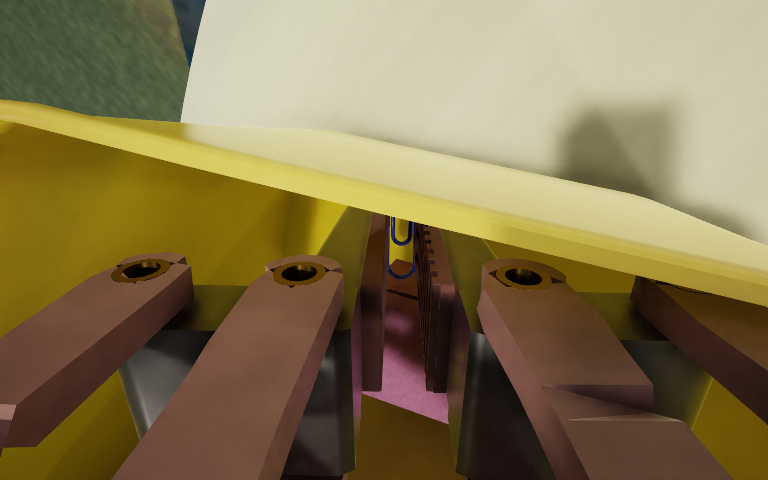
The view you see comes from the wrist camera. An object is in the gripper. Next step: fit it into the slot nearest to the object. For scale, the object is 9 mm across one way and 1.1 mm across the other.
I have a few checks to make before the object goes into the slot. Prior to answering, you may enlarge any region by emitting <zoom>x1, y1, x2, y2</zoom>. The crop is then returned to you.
<zoom>320, 170, 470, 320</zoom>
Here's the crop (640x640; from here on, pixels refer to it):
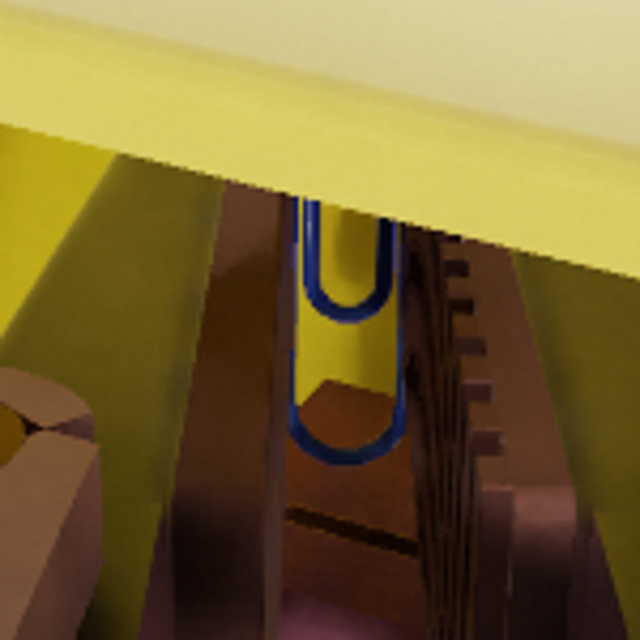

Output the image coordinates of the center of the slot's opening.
(357, 532)

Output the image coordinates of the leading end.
(344, 466)

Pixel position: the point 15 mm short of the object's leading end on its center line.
(348, 238)

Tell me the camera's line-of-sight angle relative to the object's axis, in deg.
79 degrees

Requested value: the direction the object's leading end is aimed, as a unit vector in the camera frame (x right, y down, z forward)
[-0.01, 0.99, 0.10]

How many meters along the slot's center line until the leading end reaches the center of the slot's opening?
0.0046 m

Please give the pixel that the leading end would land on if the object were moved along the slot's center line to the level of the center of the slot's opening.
(331, 529)

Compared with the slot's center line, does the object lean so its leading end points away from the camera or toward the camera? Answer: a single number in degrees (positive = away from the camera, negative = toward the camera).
-11

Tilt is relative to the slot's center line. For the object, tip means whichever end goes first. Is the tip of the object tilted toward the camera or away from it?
toward

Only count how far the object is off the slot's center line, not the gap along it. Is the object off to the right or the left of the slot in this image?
The left

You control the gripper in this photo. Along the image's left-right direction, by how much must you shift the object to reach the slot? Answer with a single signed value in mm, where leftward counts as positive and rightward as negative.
-1.8 mm

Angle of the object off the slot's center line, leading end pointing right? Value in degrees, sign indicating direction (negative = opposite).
10

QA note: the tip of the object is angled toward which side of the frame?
Right

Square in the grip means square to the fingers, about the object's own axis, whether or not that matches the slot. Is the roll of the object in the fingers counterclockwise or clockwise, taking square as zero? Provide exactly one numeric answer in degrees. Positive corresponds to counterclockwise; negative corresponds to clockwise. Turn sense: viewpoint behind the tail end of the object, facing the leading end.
-4
